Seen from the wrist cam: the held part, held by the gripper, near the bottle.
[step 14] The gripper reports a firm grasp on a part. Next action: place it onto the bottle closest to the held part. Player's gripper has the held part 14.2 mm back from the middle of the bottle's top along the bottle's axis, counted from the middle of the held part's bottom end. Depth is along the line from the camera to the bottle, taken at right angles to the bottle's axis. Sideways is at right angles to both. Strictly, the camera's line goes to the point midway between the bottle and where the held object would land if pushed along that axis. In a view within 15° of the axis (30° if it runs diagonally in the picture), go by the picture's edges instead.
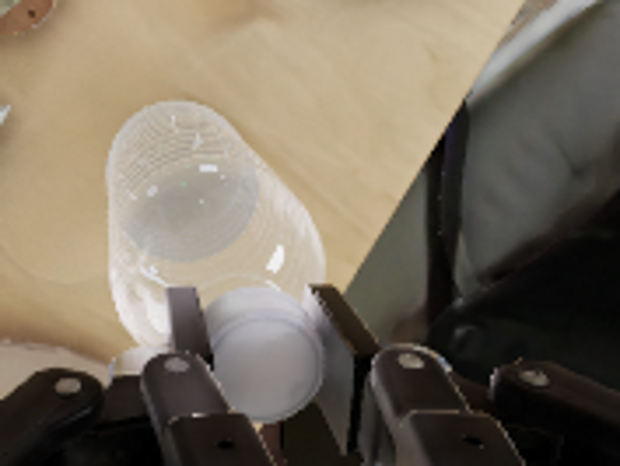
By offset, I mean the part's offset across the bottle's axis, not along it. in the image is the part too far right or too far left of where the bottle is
too far right

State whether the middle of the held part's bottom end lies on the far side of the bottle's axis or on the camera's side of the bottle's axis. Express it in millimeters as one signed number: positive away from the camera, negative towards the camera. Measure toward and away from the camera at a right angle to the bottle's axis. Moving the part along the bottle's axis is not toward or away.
-1.5
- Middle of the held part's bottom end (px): [252, 344]
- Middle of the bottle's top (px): [237, 326]
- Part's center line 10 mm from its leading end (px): [260, 365]
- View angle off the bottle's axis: 27 degrees
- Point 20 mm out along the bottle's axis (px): [252, 365]
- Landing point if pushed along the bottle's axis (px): [241, 318]
